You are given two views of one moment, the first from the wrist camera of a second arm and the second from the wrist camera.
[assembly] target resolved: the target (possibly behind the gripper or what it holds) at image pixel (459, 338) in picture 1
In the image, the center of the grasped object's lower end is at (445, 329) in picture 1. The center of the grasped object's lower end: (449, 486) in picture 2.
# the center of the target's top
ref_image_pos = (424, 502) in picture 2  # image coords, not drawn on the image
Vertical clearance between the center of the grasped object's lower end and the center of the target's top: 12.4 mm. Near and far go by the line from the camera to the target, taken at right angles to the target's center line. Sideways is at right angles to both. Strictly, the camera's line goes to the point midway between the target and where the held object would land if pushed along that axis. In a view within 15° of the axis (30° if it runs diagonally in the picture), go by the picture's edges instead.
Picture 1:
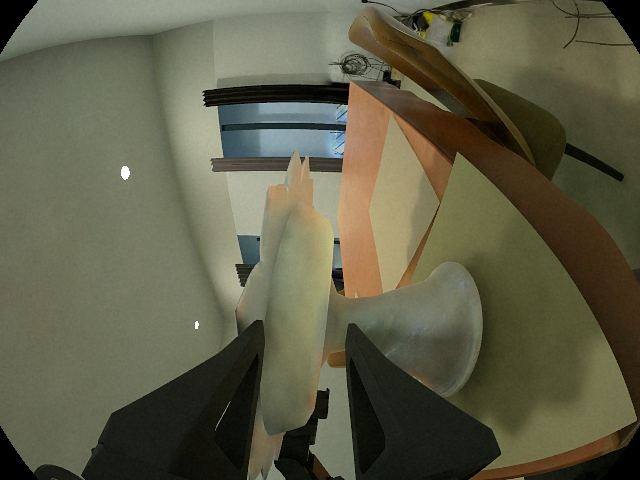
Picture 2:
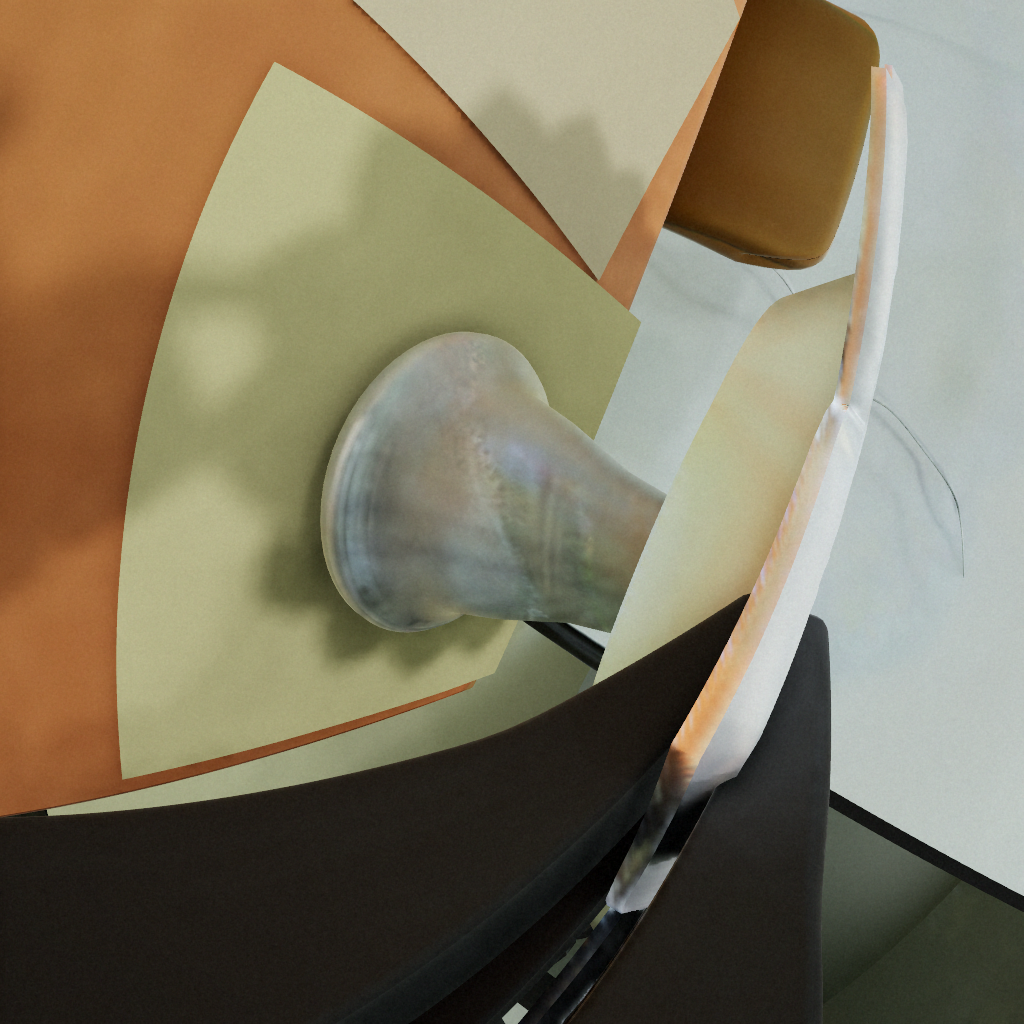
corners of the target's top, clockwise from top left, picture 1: (456, 150), (637, 421), (428, 474), (397, 307)
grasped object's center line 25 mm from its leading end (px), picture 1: (423, 329)
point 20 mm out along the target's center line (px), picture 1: (442, 340)
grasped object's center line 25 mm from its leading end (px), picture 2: (490, 503)
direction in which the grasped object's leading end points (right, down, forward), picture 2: [-0.78, -0.32, 0.54]
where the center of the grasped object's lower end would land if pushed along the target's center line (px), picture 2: (432, 476)
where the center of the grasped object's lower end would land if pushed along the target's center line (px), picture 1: (455, 328)

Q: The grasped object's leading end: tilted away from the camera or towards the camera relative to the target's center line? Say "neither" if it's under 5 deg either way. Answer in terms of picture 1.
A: neither

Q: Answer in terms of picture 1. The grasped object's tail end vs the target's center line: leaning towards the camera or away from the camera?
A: away

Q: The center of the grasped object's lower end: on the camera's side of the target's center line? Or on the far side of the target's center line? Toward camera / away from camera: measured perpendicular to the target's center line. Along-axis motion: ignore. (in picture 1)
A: far side

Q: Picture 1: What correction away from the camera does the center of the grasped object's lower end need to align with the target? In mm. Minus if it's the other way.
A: -7.0

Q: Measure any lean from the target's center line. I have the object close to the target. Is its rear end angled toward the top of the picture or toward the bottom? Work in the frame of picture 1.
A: Top

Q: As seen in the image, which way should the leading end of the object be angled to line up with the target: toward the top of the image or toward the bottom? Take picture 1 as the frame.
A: top
